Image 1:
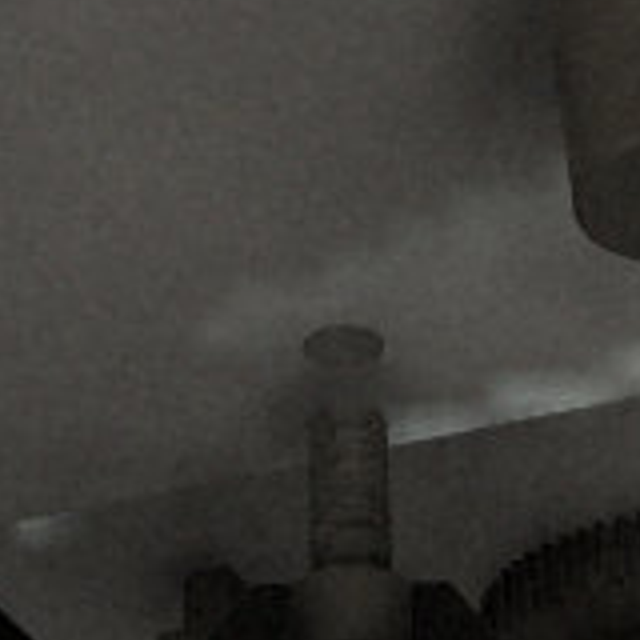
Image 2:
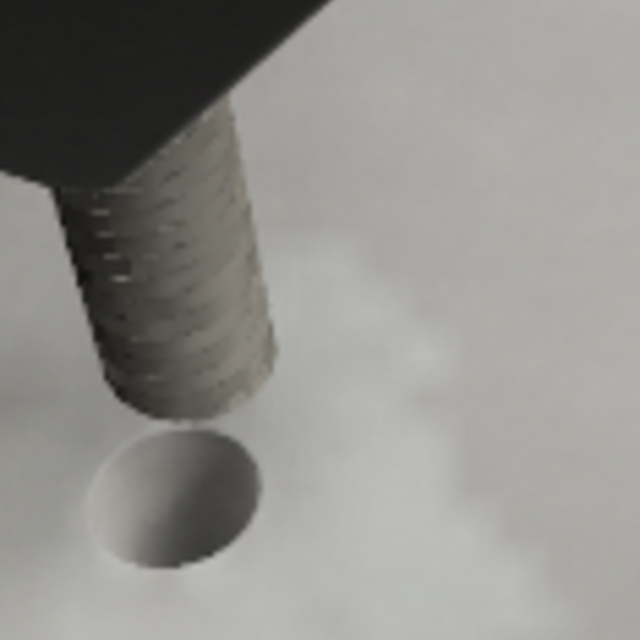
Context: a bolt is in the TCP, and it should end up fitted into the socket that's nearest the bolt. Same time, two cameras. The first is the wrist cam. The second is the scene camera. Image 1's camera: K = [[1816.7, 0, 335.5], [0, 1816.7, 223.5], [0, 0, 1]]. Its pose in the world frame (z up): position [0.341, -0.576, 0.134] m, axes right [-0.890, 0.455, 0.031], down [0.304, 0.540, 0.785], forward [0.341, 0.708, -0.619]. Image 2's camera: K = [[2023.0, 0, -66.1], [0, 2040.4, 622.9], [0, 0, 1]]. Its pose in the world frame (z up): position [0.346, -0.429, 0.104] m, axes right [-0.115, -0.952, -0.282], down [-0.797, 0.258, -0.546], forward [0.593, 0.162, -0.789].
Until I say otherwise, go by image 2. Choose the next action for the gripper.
Shift the bolt 2.7 mm left and 1.7 mm away from the camera. Then push it straight in.
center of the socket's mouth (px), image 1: (343, 349)
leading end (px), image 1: (348, 422)
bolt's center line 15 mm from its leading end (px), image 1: (350, 547)
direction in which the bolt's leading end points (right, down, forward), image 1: [-0.01, -0.77, 0.63]
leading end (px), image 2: (189, 360)
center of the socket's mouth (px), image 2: (172, 495)
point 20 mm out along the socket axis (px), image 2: (89, 228)
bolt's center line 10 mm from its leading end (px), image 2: (153, 208)
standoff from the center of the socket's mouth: 11.4 mm
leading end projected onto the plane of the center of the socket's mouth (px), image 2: (229, 503)
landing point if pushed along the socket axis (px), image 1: (344, 333)
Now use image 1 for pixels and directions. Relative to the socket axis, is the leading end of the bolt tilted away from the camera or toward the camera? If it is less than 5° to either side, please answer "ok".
ok
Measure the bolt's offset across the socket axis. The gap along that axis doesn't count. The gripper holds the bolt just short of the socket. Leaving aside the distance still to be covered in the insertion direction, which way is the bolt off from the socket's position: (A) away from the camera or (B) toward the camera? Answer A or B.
B
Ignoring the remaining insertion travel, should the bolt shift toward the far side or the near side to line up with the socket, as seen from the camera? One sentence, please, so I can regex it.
It should shift toward the far side.
